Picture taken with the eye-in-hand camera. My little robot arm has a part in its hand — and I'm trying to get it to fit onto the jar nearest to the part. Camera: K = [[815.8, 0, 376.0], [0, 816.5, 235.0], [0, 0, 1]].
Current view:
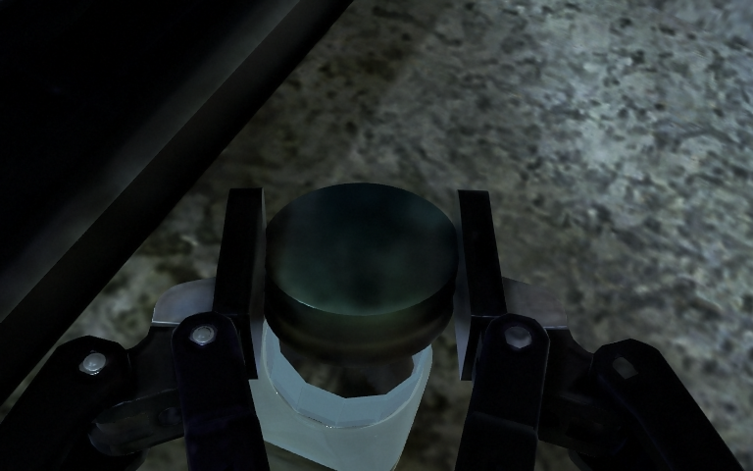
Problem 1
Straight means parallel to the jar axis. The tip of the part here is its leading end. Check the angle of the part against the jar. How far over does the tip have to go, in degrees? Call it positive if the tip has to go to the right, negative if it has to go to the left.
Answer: -12.2°

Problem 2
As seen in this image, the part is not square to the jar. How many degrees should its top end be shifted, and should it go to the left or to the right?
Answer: 12.2 degrees, to the right

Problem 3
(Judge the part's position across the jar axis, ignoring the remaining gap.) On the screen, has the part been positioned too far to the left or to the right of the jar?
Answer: It has been positioned too far to the left.

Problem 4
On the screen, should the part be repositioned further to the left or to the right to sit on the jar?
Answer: It should be repositioned further to the right.

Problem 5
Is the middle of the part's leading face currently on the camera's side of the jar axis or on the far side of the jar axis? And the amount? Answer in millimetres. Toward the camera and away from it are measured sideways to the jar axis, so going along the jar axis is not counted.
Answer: 3 mm to the far side

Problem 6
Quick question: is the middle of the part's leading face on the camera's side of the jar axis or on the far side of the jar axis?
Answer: Far side

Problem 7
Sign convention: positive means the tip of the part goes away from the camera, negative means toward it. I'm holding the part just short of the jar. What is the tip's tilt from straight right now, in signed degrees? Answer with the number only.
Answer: -9.1

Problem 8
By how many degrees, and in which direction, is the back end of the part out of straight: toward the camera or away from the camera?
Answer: 9.1°, away from the camera

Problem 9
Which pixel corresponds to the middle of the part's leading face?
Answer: (358, 293)

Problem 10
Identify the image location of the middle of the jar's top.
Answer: (351, 329)

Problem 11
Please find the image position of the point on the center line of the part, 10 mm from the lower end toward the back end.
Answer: (359, 260)

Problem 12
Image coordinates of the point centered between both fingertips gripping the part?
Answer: (358, 217)

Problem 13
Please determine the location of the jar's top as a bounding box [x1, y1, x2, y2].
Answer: [270, 263, 430, 403]

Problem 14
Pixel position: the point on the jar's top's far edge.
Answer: (371, 267)

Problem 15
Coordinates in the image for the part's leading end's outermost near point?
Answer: (331, 365)

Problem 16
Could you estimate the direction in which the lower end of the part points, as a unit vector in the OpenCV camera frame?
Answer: [-0.02, 0.76, 0.64]

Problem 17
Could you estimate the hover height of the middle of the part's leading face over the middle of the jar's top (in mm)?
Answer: 11

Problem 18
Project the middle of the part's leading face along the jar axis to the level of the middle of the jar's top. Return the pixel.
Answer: (350, 318)
